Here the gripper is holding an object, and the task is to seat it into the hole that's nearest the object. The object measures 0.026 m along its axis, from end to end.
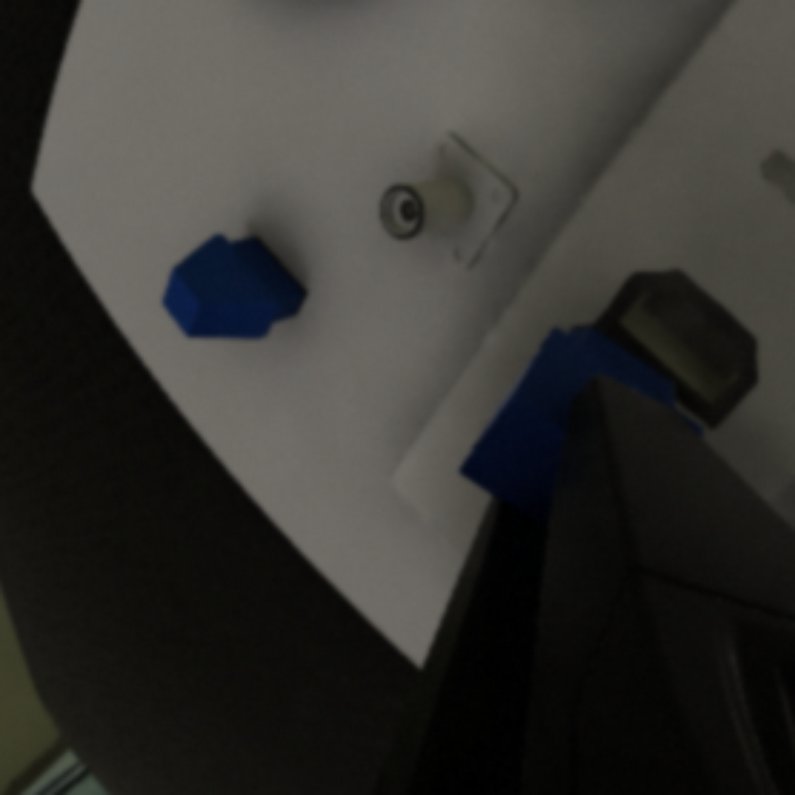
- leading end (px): [617, 372]
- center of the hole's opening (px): [684, 342]
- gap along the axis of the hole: 12 mm
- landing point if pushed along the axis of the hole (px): [644, 347]

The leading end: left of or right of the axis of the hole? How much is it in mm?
left, 6 mm

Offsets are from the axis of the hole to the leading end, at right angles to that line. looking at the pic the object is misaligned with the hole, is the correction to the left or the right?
to the right

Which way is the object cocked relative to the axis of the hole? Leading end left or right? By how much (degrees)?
left, 10°

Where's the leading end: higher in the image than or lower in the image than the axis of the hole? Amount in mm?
lower, 1 mm

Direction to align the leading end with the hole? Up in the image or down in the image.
up
